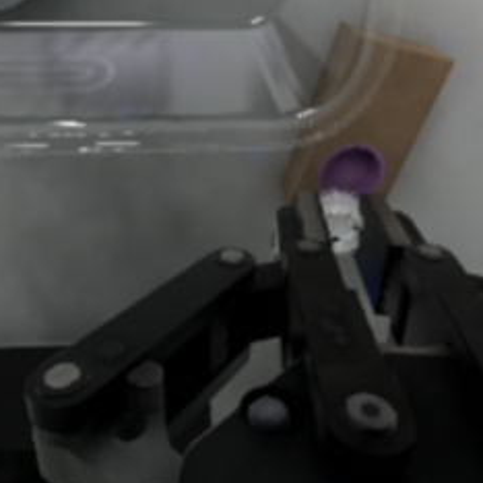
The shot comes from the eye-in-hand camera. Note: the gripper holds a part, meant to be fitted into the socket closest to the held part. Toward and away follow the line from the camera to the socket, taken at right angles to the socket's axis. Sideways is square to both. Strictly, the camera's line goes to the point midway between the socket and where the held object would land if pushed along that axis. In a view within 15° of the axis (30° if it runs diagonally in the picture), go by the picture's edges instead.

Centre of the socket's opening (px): [350, 175]
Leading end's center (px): [336, 211]
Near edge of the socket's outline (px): [338, 151]
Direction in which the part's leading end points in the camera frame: [0.14, -0.58, 0.80]
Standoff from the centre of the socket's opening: 15.6 mm
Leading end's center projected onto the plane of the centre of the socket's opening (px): [324, 188]
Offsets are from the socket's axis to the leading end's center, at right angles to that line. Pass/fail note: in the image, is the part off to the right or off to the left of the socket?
Off to the left
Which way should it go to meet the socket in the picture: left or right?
Right
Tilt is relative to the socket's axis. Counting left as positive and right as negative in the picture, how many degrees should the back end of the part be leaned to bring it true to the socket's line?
-12°
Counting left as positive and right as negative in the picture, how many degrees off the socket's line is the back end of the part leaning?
12°
